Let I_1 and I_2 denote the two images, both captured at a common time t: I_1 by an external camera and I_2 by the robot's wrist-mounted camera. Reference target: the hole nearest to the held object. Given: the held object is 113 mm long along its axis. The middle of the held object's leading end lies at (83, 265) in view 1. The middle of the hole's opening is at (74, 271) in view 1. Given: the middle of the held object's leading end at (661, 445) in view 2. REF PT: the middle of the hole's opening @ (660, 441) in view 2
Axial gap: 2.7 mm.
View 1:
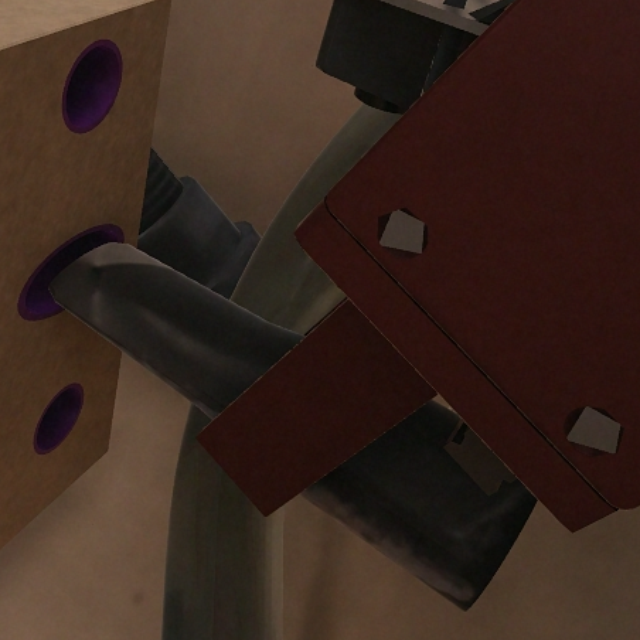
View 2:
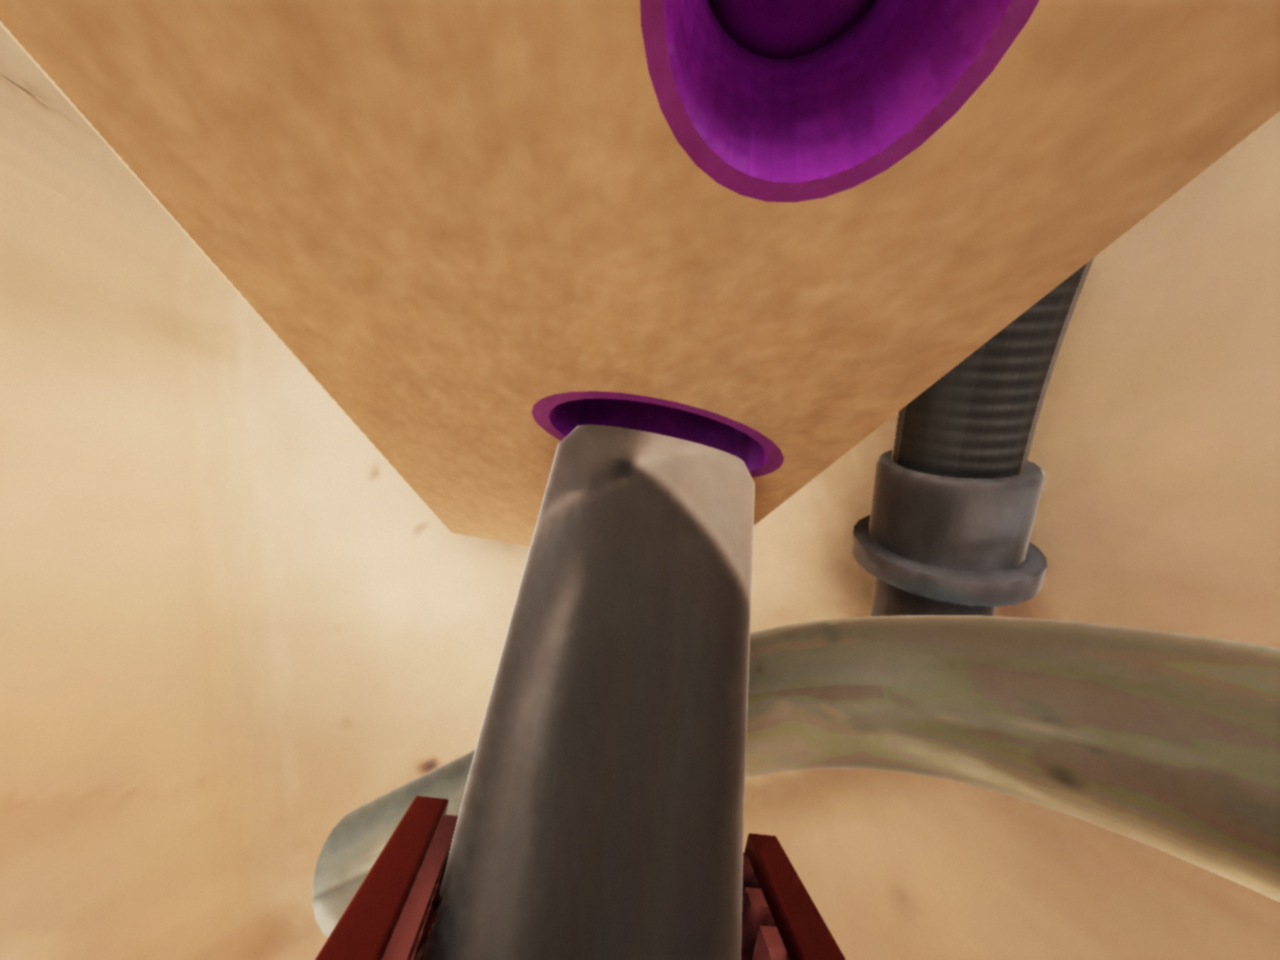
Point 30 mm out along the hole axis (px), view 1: (173, 321)
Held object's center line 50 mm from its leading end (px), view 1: (251, 374)
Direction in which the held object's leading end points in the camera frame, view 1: [-0.81, -0.49, 0.33]
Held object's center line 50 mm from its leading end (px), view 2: (603, 833)
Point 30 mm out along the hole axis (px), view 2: (634, 630)
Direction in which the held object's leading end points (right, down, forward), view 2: [0.15, -0.93, 0.32]
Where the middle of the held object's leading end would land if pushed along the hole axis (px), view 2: (663, 431)
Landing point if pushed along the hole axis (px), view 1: (75, 261)
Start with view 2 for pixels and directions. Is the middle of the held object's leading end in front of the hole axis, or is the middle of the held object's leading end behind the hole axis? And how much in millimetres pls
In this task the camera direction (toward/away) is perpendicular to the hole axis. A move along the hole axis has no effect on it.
In front, 3.0 mm
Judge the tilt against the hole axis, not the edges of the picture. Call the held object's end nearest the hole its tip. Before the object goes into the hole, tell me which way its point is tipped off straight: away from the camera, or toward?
Toward
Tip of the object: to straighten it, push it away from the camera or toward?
Away
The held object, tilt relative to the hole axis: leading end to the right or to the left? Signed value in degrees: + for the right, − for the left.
1
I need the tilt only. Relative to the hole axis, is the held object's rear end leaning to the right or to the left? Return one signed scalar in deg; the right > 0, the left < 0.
-1
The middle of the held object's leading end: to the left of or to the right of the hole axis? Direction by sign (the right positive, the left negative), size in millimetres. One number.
0.4
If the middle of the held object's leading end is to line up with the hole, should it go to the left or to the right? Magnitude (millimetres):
Left, 0.4 mm
